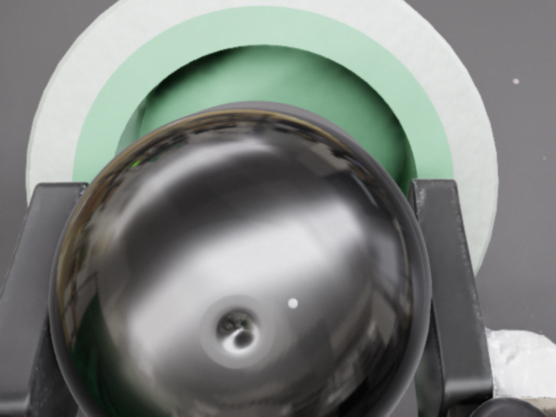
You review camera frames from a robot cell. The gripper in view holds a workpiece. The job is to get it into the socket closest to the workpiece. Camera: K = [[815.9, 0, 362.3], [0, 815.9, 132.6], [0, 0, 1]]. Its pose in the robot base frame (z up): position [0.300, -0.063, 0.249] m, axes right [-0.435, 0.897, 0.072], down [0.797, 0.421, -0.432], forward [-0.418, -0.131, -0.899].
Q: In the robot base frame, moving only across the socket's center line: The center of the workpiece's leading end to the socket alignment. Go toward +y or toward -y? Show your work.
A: Move to the right ≈ 0.4 mm, along [-0.34, 0.94, -0.09]
Move further from the camera ≈ -7.7 mm, along [0.74, 0.21, -0.64]
y: 0.4 × 0.94 + -7.7 × 0.21 = -1.2 mm
Final answer: -y
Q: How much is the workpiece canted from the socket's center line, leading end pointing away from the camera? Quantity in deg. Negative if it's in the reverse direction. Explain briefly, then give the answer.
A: If it were straight, the workpiece would be seen about 23° from end-on
It's seen about 11° from end-on
Its tail end leans 23 - 11 = 12° nearer to the camera, so its leading end points further from the camera
Final answer: 12
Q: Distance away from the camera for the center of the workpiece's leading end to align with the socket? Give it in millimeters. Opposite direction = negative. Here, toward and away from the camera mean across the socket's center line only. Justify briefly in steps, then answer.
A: Leading end at (255, 247), socket at (266, 196)
Gap along the axis ≈ 6.5 mm
Pushed straight in, it lands at (258, 234)
Its miss has a component of 38.2 px further from the camera
Scale that way ≈ 4.99 px/mm
Offset = 38.2 / 4.99 = 7.7 mm
Final answer: -7.7
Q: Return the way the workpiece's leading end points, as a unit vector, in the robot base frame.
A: [-0.41, -0.23, -0.88]
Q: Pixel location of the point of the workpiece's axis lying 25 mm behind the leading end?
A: (249, 278)
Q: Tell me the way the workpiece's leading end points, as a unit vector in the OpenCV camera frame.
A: [-0.09, -0.05, 0.99]
